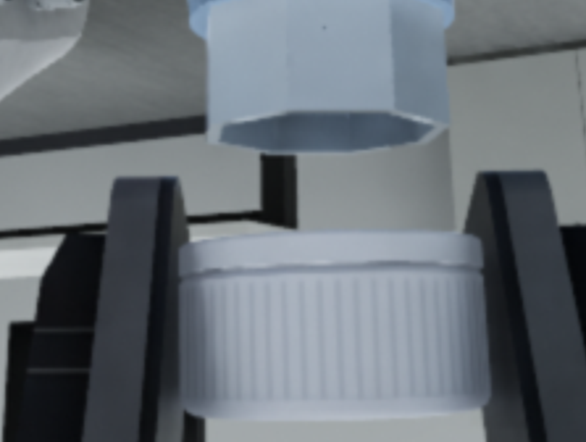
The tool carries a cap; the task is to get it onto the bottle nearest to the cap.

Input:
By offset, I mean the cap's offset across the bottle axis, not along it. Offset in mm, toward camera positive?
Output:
-4.0 mm
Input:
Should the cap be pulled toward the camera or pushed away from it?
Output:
pulled
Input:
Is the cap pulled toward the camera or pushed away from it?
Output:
pushed
